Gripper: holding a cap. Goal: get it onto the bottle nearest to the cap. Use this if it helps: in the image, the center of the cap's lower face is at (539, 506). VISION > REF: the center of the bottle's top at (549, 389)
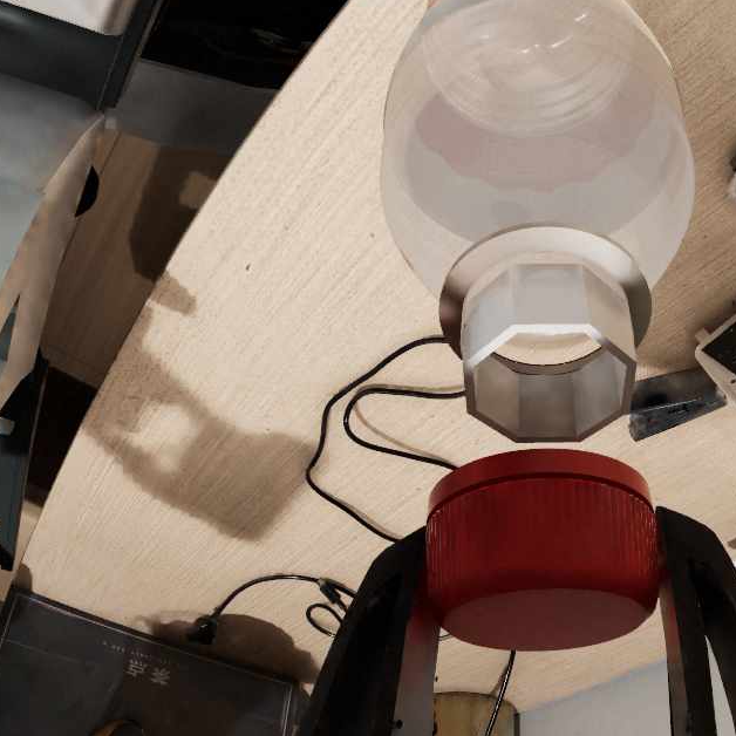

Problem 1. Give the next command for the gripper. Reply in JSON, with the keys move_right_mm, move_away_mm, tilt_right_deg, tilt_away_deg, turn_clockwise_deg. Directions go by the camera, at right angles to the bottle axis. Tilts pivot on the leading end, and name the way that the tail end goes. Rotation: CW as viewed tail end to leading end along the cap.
{"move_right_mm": 2.1, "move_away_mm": -8.5, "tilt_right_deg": -1, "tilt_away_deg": -8, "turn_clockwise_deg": 0}
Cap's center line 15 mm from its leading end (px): (544, 609)
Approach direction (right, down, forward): [0.01, -0.80, 0.60]
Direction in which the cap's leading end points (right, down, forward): [-0.02, -0.87, 0.49]
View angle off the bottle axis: 46 degrees
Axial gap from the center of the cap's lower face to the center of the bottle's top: 14.0 mm
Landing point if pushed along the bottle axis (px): (537, 428)
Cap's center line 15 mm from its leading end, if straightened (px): (542, 603)
